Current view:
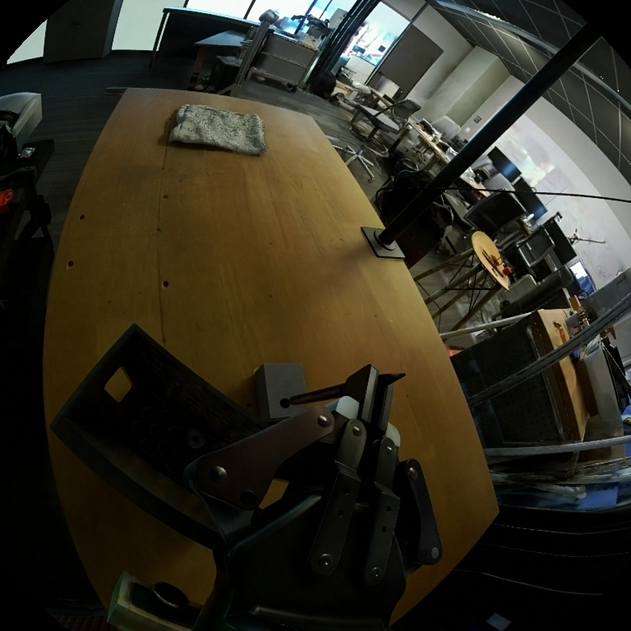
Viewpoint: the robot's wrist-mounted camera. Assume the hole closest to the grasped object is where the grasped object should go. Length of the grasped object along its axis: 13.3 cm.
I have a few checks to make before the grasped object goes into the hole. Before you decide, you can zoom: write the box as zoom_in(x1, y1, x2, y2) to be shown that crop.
zoom_in(240, 360, 340, 460)
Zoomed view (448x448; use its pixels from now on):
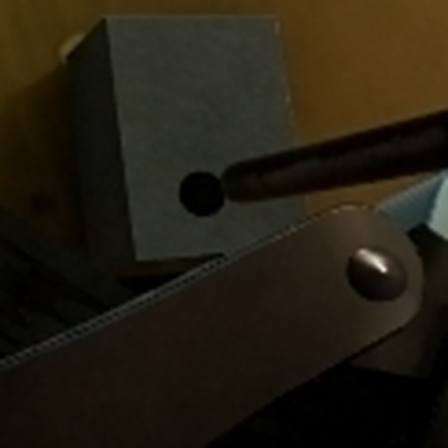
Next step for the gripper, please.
Tilt the grasped object's rear end 7 degrees up in the image and 2 degrees away from the camera, pivoting on its leading end. Move the grasped object 1.4 mm up in the image and 4.3 mm away from the camera. Then push it straight in.
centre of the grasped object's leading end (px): (237, 183)
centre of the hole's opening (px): (202, 193)
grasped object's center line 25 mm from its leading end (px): (293, 172)
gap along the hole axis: 27.2 mm
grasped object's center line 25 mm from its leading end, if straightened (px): (290, 156)
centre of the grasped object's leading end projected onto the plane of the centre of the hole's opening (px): (189, 207)
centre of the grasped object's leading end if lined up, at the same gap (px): (251, 168)
